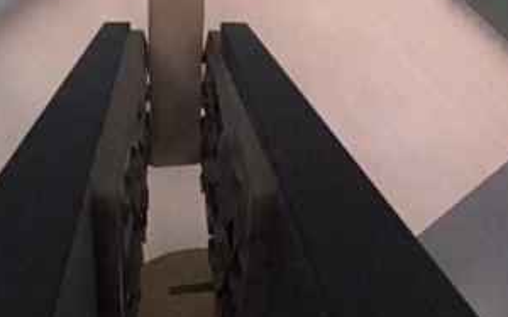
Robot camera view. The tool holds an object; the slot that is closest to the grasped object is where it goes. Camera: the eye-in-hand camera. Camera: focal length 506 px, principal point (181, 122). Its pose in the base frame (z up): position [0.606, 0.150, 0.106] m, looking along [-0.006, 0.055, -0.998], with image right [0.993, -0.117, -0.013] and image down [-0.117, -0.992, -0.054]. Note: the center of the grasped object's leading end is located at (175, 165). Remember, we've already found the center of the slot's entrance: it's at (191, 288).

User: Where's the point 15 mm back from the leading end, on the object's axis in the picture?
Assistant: (175, 78)

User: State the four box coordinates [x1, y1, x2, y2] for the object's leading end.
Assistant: [149, 162, 199, 169]

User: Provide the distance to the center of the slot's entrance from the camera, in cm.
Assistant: 9.7 cm

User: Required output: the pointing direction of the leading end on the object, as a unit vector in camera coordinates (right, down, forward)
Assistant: [-0.01, 0.94, 0.35]

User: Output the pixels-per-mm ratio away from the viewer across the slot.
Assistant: 3.5

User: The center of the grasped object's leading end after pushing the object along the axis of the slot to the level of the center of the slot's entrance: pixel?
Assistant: (190, 287)

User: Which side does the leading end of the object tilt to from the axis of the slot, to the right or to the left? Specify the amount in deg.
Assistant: 7° left

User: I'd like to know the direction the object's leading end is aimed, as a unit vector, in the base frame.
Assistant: [-0.12, -0.91, -0.40]

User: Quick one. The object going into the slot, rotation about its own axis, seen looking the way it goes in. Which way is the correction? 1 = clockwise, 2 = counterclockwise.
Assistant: 1

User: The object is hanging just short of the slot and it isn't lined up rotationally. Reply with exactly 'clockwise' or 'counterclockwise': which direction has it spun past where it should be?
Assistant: counterclockwise

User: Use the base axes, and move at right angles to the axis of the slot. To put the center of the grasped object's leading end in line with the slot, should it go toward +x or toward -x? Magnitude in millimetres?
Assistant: 0.2 mm +x

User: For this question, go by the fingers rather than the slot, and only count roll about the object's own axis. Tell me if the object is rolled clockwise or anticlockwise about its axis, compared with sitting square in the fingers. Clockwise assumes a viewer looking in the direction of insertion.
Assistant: Anticlockwise

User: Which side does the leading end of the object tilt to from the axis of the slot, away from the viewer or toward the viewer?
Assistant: Away

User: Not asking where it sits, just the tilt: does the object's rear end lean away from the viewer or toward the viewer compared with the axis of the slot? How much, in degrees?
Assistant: 2° toward

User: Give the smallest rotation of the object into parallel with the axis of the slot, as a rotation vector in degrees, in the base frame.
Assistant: [-2, -3, 7]

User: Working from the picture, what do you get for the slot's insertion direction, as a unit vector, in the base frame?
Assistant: [0.00, -0.93, -0.37]
